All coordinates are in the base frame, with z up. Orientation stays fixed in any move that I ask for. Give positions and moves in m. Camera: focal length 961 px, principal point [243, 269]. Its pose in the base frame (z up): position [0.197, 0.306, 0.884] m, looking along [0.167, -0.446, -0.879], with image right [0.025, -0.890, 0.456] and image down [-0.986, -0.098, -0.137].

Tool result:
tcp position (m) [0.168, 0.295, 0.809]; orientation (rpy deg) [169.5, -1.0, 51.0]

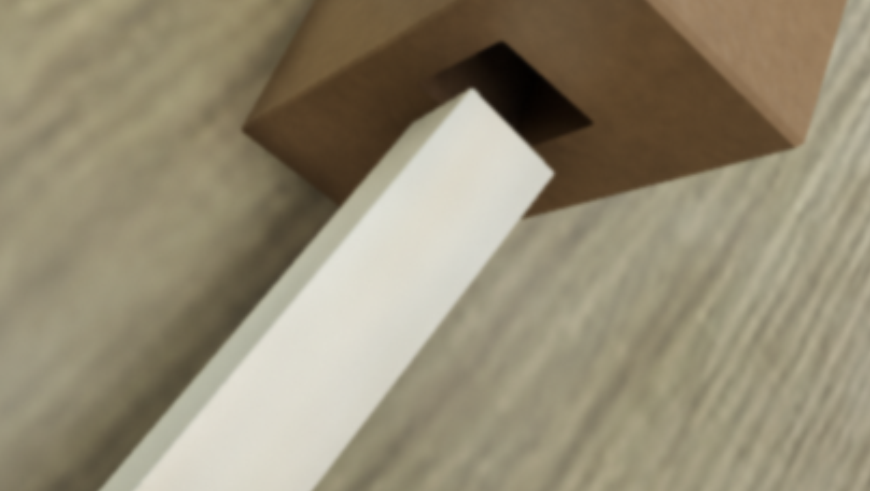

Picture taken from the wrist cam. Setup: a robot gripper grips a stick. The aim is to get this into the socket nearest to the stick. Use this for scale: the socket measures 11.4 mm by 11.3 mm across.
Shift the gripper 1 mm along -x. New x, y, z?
[0.167, 0.295, 0.809]
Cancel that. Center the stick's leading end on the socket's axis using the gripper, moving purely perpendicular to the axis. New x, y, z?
[0.169, 0.296, 0.811]
